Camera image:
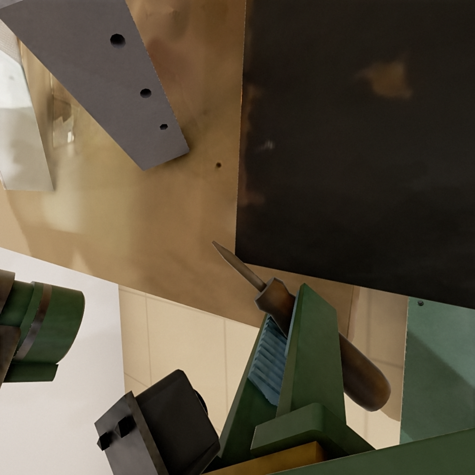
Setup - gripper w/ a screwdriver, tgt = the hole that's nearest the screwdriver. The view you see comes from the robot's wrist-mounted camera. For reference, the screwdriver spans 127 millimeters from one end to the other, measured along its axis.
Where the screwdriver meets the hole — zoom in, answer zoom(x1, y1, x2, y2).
zoom(60, 40, 320, 300)
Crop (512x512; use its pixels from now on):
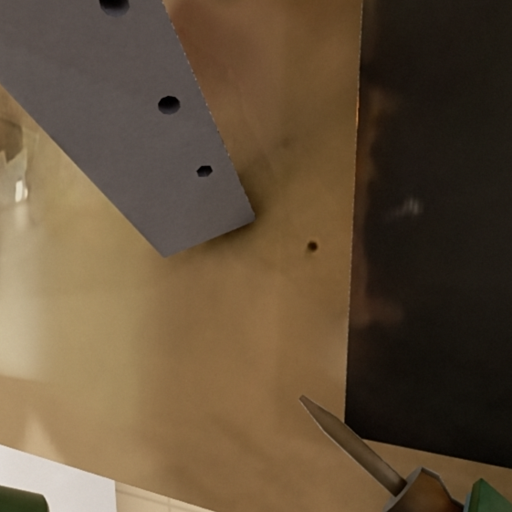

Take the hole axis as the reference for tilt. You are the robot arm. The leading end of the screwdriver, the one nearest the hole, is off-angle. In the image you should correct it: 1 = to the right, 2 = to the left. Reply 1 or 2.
1

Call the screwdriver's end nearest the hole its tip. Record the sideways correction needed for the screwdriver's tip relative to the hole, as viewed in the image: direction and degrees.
Right, 24.2°

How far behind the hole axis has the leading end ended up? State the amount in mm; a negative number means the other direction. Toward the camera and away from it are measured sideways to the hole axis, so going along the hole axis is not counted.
6.8

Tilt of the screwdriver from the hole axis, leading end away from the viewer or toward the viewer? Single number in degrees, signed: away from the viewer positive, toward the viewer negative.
-3.2

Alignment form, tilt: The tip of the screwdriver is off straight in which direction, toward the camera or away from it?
The tip is off straight by 3.2° toward the camera.
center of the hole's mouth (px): (169, 105)
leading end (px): (300, 396)
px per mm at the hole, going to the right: 3.2
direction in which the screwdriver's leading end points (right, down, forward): [-0.74, -0.67, 0.06]
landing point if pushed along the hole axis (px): (184, 118)
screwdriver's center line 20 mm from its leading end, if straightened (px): (327, 459)
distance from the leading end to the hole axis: 7.4 mm
